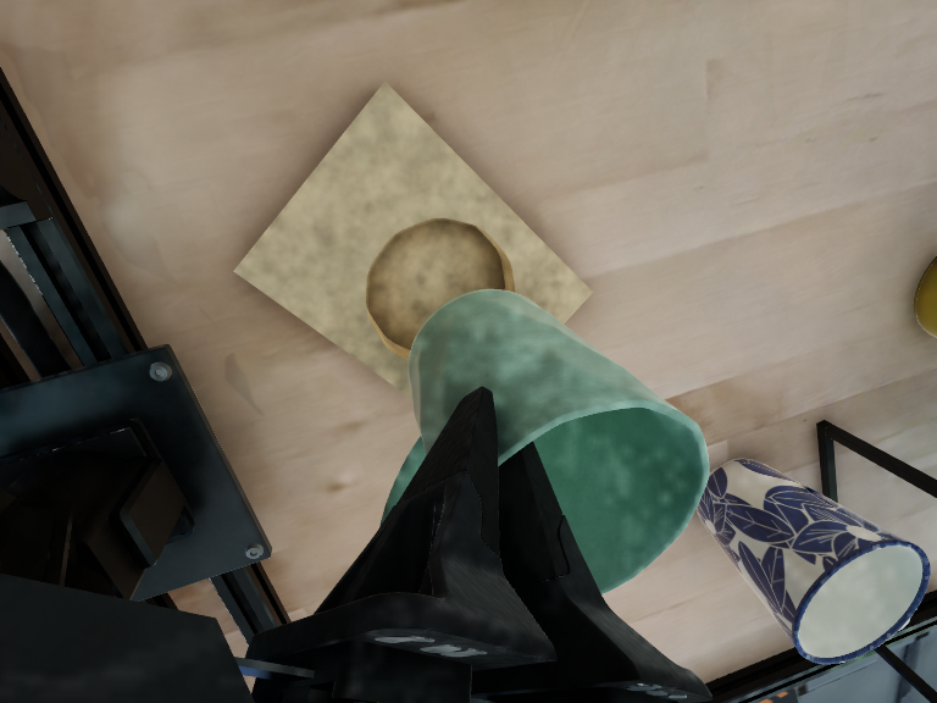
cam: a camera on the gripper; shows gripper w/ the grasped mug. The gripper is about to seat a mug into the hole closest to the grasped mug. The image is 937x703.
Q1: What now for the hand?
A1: Swing the mug's rear end 4° left and 9° up in the image, pivoting on its leading end. Move the mug 14.1 mm left and 24.6 mm up in the image. Then guide it straight in.
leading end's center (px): [480, 357]
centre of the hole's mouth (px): [442, 296]
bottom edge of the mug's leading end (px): [476, 416]
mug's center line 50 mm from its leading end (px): [521, 420]
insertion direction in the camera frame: [-0.22, -0.34, 0.91]
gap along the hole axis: 19.8 mm
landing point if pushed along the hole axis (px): [471, 343]
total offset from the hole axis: 28.4 mm
